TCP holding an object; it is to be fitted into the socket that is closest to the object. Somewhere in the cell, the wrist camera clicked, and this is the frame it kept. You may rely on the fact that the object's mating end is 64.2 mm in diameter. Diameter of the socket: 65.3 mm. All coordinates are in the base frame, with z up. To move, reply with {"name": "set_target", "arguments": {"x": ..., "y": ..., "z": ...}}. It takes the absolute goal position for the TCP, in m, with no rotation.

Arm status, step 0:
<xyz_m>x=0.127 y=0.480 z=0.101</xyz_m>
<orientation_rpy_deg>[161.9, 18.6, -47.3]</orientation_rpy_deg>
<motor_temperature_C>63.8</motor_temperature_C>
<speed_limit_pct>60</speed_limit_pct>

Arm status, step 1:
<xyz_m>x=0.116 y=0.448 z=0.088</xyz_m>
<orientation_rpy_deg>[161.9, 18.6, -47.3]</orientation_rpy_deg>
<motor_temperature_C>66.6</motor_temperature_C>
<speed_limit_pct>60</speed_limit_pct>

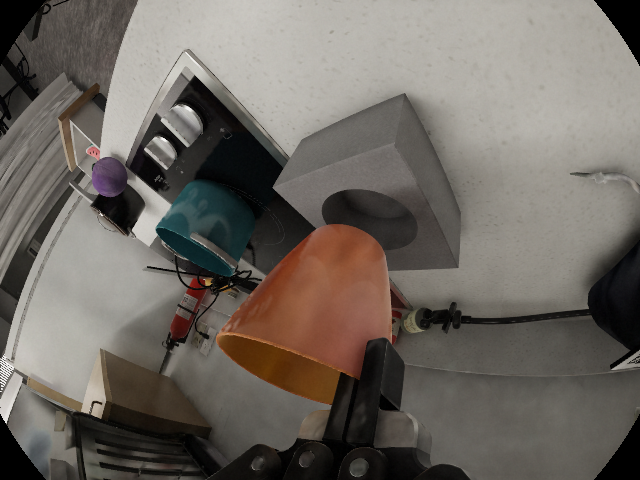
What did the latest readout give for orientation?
[161.9, 18.6, -47.3]
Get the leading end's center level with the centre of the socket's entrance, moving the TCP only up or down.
{"name": "set_target", "arguments": {"x": 0.116, "y": 0.448, "z": 0.061}}
